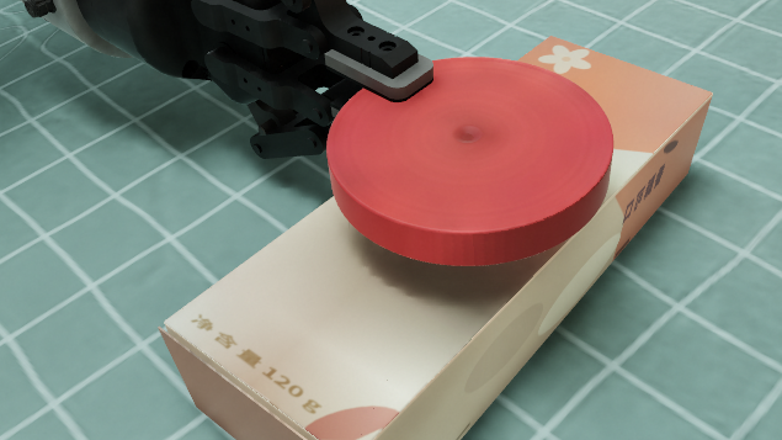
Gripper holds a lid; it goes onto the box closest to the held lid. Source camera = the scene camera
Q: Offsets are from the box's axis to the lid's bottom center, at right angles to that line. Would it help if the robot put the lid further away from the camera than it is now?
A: Yes
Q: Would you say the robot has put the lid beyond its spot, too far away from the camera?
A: No
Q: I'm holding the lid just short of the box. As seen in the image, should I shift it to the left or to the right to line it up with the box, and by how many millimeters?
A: To the right, 0.7 mm
